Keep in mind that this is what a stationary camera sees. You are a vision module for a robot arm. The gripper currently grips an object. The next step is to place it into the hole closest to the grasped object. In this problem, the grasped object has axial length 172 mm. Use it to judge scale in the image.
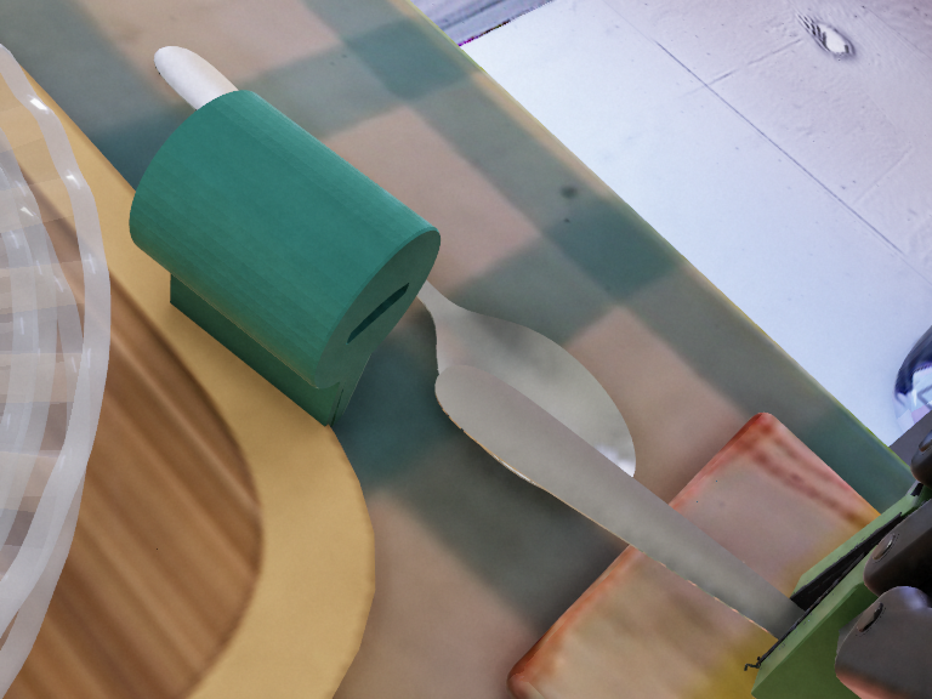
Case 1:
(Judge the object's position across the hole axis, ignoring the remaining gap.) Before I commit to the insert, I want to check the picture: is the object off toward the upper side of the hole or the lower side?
It's off toward the lower side in the picture.
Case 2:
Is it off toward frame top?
No
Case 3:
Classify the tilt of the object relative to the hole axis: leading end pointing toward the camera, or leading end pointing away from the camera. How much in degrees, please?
away, 1.7°
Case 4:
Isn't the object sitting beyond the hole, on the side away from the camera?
No
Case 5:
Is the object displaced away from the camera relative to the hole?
No
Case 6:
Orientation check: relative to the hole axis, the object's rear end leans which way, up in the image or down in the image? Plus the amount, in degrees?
up, 0.4°
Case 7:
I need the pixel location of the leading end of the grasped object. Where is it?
[441, 372]
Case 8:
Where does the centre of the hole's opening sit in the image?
[379, 310]
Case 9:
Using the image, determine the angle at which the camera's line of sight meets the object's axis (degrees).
79.0°
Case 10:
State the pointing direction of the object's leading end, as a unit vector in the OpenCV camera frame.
[-0.79, -0.59, 0.19]
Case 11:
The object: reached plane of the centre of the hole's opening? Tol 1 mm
no
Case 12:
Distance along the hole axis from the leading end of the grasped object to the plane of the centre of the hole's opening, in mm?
17.5 mm
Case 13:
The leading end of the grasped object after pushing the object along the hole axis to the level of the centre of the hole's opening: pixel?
[370, 317]
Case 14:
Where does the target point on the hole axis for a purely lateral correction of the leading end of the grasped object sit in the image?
[450, 365]
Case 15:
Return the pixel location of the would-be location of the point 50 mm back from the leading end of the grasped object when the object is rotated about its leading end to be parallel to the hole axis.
[657, 539]
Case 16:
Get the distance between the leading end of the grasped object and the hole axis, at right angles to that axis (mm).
3.3 mm
